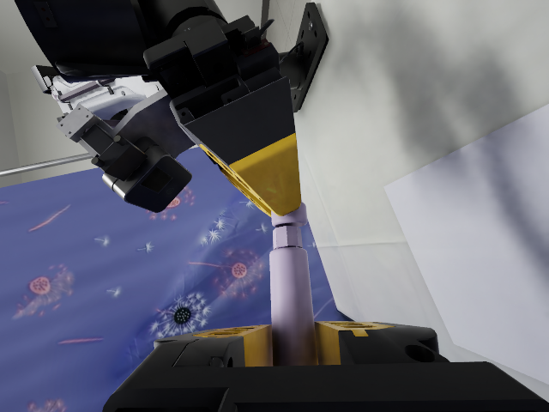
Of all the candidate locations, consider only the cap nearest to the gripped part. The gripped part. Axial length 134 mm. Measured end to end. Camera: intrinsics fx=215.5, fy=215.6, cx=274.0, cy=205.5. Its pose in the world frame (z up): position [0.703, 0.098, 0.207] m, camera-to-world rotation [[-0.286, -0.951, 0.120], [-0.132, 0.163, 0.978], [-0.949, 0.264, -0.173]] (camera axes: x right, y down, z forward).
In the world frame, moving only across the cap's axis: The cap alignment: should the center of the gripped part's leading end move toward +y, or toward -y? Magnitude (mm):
Hard to tell from this view: somewhere between 2.0 mm -y and 8.0 mm +y. I'd look again from closer, or from another side.

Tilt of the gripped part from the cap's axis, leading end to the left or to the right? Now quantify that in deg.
Right, 0.2 deg

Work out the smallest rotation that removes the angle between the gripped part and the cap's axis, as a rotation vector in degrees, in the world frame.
[-2, -2, -8]

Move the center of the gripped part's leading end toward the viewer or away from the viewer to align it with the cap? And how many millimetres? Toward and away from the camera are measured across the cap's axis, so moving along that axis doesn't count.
Unclear from this view: somewhere between 5.0 mm toward and 11.0 mm away. I'd look again from closer, or from another side.

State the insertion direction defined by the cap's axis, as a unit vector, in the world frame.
[0.96, 0.10, -0.25]

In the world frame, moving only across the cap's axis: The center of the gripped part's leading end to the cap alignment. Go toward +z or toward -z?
-z

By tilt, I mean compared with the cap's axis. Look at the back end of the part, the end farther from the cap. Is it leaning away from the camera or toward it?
Toward it
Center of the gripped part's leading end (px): (286, 230)
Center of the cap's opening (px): (289, 225)
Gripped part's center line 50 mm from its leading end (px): (292, 324)
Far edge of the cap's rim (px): (289, 227)
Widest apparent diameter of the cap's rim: 30 px
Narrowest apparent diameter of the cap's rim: 5 px
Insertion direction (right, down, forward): [-0.05, -0.96, 0.26]
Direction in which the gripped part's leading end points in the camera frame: [-0.04, -0.92, 0.40]
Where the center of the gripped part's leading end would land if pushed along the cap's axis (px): (286, 225)
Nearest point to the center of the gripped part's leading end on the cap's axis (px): (290, 230)
